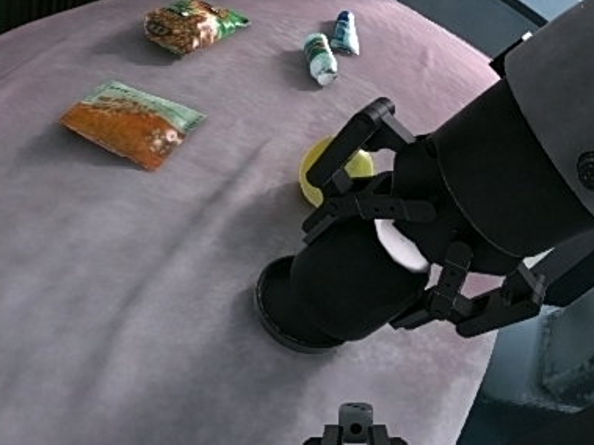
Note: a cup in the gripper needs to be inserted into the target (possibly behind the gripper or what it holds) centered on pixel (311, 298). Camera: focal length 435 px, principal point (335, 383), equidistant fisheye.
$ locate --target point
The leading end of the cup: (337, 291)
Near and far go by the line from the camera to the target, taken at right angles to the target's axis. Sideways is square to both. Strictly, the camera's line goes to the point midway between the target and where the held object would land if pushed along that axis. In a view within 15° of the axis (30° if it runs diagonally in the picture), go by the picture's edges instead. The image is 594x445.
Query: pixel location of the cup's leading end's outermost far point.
(354, 261)
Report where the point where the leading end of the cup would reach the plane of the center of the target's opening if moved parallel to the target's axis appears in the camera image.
(324, 309)
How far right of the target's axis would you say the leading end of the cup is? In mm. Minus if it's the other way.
+12.9
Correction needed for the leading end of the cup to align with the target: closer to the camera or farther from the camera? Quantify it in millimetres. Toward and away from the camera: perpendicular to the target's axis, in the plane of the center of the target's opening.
2.3 mm farther
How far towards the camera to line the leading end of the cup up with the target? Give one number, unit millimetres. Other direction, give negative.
-2.3
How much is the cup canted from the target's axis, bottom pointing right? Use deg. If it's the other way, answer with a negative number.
-13.1
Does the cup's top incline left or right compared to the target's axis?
Right
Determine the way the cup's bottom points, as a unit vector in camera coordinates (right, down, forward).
[-0.58, 0.31, 0.75]
